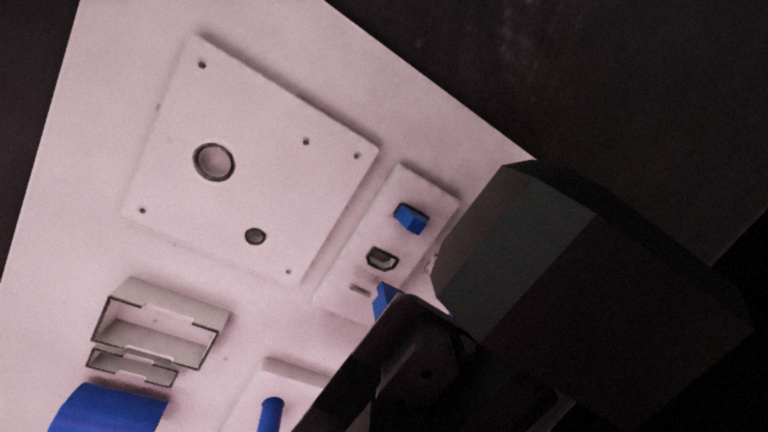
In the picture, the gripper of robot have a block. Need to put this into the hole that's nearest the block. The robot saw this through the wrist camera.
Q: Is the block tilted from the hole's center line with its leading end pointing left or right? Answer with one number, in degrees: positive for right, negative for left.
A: 0
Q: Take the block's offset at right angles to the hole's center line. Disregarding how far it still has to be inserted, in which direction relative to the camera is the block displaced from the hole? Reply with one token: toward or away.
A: away
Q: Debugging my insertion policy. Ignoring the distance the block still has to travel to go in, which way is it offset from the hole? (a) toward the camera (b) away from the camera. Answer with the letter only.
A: b
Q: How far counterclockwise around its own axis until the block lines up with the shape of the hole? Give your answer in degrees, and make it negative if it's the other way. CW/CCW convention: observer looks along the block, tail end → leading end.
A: 4
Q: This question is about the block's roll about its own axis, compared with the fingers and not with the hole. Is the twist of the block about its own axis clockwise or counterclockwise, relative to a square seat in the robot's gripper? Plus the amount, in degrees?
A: Clockwise, 1°
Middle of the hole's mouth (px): [381, 260]
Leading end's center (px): [389, 292]
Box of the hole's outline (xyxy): [369, 250, 395, 268]
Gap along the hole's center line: 29 mm
